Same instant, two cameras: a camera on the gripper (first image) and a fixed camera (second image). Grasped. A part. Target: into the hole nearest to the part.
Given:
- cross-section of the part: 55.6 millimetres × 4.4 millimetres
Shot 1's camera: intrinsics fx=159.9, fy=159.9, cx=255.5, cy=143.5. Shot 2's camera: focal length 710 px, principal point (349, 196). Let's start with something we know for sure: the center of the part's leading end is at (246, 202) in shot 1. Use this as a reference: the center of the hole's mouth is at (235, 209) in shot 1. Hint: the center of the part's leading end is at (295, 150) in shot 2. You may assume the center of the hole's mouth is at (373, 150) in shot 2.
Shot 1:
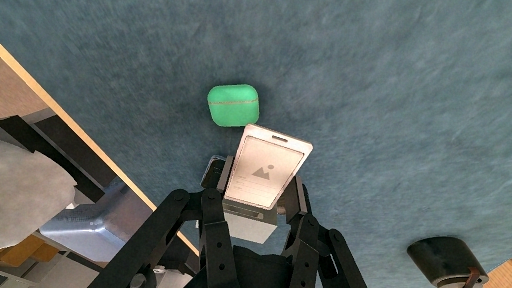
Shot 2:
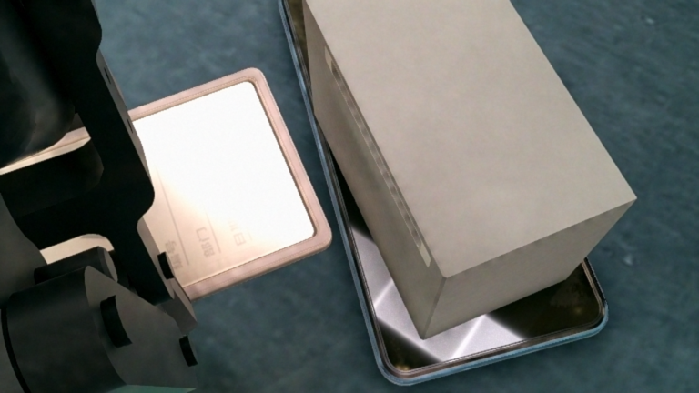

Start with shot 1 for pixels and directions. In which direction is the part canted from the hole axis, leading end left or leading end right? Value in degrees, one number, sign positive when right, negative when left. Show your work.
Leading end at (246, 202)
50 mm back along its center line: (262, 172)
If it were straight, that would be at (261, 172)
The difference has a component of 0.2 px right
At about 1.1 px/mm, that's 0.2 / 1.1 = 0.2 mm
Its rear end leans asin(0.2 / 50) = 0° that way
Final answer: 0
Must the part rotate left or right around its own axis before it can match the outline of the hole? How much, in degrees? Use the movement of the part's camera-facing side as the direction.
Left, 1 degree
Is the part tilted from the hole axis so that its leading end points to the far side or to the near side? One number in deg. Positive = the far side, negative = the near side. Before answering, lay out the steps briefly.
Leading end at (246, 202)
50 mm back along its center line: (262, 172)
If it were straight, that would be at (261, 172)
The difference has a component of 0.6 px to the far side
At about 0.76 px/mm, that's 0.6 / 0.76 = 0.8 mm
Its rear end leans asin(0.8 / 50) = 1° that way, so its leading end points to the near side
Final answer: -1
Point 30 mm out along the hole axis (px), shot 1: (242, 194)
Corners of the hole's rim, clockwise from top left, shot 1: (212, 200), (259, 213), (259, 218), (210, 205)
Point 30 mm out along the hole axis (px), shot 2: (264, 192)
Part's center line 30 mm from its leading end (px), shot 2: (184, 191)
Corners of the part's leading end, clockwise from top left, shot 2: (260, 65), (334, 236), (335, 243), (262, 75)
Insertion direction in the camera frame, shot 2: [0.92, -0.36, 0.15]
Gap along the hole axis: 18.5 mm
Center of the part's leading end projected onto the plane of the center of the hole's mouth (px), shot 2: (361, 125)
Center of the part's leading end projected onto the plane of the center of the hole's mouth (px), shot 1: (242, 211)
